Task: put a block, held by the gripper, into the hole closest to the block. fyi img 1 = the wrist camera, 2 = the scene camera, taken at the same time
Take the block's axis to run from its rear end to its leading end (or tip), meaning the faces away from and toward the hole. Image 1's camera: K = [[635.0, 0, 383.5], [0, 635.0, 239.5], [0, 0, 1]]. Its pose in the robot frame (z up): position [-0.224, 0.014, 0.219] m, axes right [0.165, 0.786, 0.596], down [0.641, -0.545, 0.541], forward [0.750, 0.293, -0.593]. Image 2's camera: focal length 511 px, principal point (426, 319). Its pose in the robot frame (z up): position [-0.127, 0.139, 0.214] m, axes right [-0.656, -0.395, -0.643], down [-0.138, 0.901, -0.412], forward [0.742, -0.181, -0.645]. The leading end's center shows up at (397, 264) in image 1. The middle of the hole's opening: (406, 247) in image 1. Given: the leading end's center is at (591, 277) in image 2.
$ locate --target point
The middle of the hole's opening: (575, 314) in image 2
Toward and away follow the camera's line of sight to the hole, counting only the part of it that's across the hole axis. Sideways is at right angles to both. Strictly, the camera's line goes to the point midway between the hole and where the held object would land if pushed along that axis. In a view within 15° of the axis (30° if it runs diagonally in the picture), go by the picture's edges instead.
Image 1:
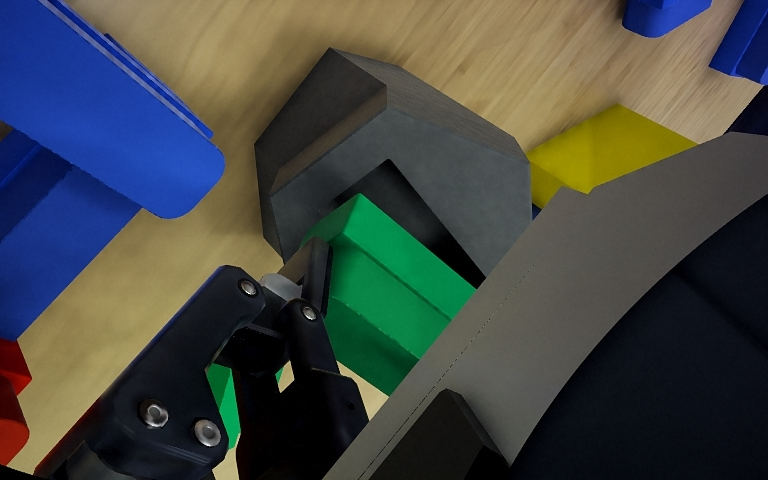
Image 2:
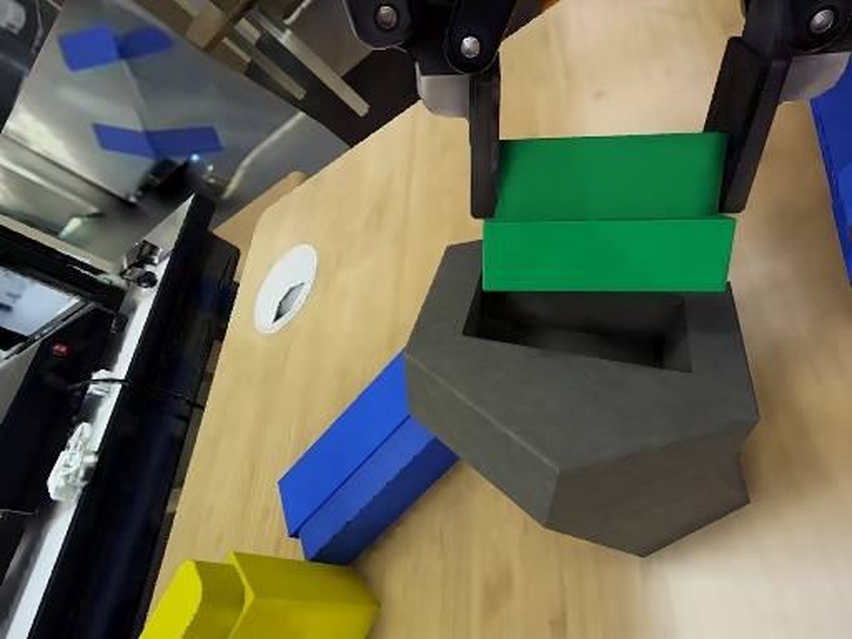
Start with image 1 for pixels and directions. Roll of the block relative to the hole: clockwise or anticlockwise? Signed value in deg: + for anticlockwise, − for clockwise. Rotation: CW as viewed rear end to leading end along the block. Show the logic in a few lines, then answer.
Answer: Across its leading end, its midline runs from (332, 211) to (457, 312)
Matched to the hole, that would run from (340, 206) to (448, 315)
So it's rolled about 8° anticlockwise
Answer: 8

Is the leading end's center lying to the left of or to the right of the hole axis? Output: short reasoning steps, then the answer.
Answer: Leading end at (397, 264), hole at (406, 247)
Gap along the axis ≈ 13.5 mm
Pushed straight in, it lands at (397, 247)
Its miss has a component of 9.6 px to the left
Scale that way ≈ 2.62 px/mm
Offset = 9.6 / 2.62 = 3.7 mm
Answer: Left

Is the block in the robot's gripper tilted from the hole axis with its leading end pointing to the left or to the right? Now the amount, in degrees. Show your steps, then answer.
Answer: Leading end at (397, 264)
30 mm back along its center line: (376, 330)
If it were straight, that would be at (399, 308)
The difference has a component of 25.6 px to the left
At about 3.06 px/mm, that's 25.6 / 3.06 = 8.4 mm
Its rear end leans asin(8.4 / 30) = 16° that way, so its leading end points to the right
Answer: Right, 16°

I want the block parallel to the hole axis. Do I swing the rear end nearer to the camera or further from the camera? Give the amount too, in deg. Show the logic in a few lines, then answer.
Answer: Leading end at (397, 264)
30 mm back along its center line: (376, 330)
If it were straight, that would be at (399, 308)
The difference has a component of 24.9 px further from the camera
At about 2.58 px/mm, that's 24.9 / 2.58 = 9.7 mm
Its rear end leans asin(9.7 / 30) = 19° that way, so its leading end points nearer to the camera
Answer: Nearer, 19°
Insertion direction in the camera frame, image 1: [0.00, -0.44, 0.90]
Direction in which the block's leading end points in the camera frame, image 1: [0.25, -0.70, 0.66]
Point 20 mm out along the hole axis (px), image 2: (586, 264)
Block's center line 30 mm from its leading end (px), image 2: (598, 172)
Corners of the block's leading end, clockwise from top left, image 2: (486, 265), (686, 264), (726, 292), (482, 291)
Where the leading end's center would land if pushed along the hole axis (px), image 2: (583, 310)

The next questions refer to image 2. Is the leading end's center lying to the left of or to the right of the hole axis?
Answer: Right

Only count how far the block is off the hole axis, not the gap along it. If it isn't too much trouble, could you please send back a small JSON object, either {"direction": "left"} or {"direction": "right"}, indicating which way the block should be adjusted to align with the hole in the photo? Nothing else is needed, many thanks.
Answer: {"direction": "left"}
